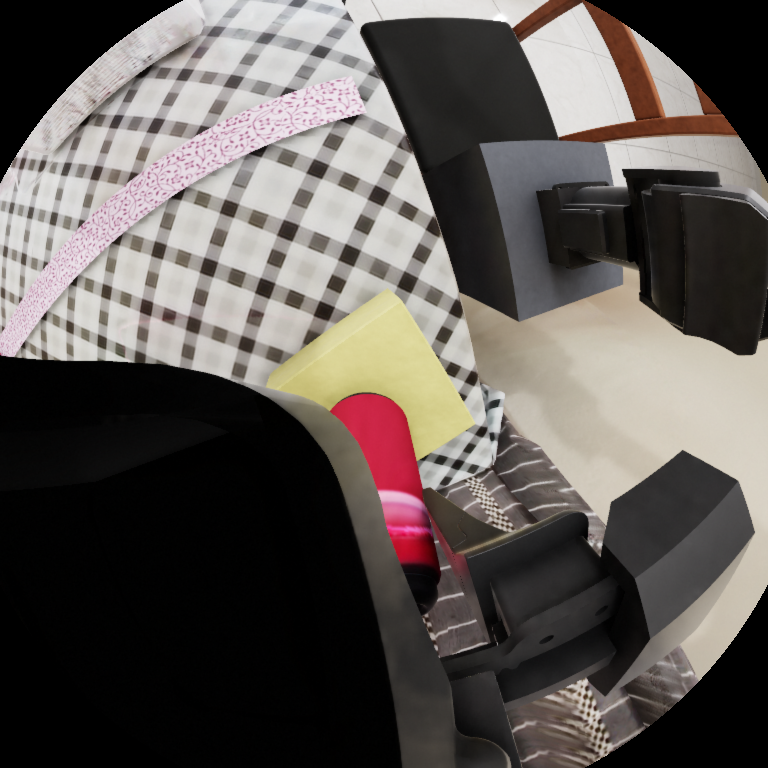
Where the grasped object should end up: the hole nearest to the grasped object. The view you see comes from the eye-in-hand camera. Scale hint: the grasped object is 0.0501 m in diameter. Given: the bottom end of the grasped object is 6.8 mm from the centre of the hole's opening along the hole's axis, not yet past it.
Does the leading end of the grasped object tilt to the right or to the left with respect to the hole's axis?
right
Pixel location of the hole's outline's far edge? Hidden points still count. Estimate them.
(371, 455)
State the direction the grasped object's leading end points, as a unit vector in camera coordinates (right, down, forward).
[-0.12, -0.47, 0.87]
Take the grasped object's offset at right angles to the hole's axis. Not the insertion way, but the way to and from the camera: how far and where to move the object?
8.0 mm farther from the camera
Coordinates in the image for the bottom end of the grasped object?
(364, 423)
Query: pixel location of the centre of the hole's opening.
(365, 427)
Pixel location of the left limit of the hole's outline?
(326, 435)
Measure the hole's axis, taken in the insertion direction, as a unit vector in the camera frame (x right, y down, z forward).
[-0.18, -0.46, 0.87]
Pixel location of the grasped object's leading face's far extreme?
(370, 450)
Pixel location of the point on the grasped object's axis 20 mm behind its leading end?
(367, 444)
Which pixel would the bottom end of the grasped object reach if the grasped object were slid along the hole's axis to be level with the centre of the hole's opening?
(363, 417)
